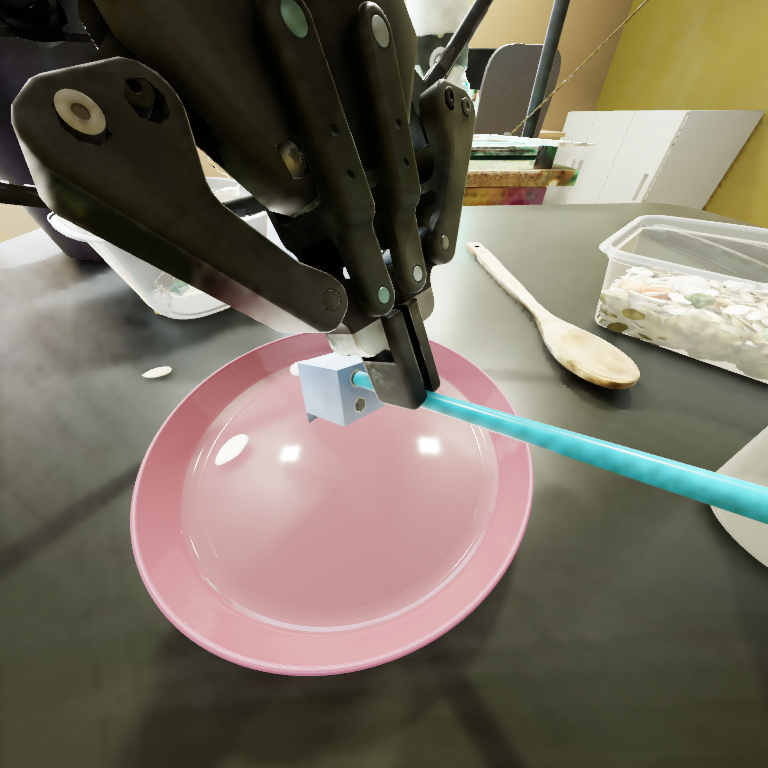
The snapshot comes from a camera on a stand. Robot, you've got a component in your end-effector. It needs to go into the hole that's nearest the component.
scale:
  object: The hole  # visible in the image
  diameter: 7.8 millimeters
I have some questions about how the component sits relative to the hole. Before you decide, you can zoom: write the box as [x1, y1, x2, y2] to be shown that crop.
[310, 340, 410, 440]
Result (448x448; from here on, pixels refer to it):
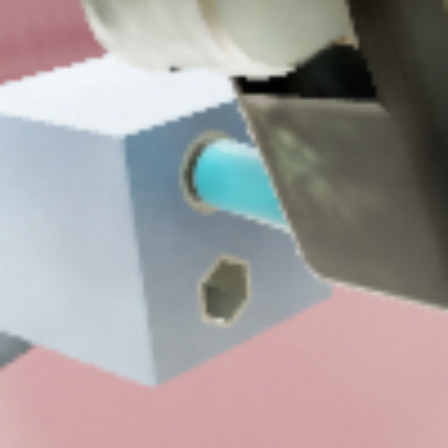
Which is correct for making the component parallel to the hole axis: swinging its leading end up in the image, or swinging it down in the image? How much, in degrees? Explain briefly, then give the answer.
Leading end at (215, 171)
10 mm back along its center line: (279, 191)
If it were straight, that would be at (281, 185)
The difference has a component of 6.7 px down in the image
At about 9.68 px/mm, that's 6.7 / 9.68 = 0.7 mm
Its rear end leans asin(0.7 / 10) = 4° that way, so its leading end points up in the image
So: Down, 4°
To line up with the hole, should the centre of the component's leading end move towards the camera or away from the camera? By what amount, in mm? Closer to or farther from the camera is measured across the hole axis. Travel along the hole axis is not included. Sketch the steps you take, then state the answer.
Leading end at (215, 171), hole at (211, 171)
Gap along the axis ≈ 3.7 mm
Pushed straight in, it lands at (192, 166)
Its miss has a component of 19.8 px towards the camera
Scale that way ≈ 6.56 px/mm
Offset = 19.8 / 6.56 = 3.0 mm
So: Away, 3.0 mm
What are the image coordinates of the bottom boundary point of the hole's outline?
(204, 206)
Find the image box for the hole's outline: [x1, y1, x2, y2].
[185, 137, 236, 206]
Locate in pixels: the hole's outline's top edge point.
(218, 137)
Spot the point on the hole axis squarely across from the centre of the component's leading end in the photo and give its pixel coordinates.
(234, 176)
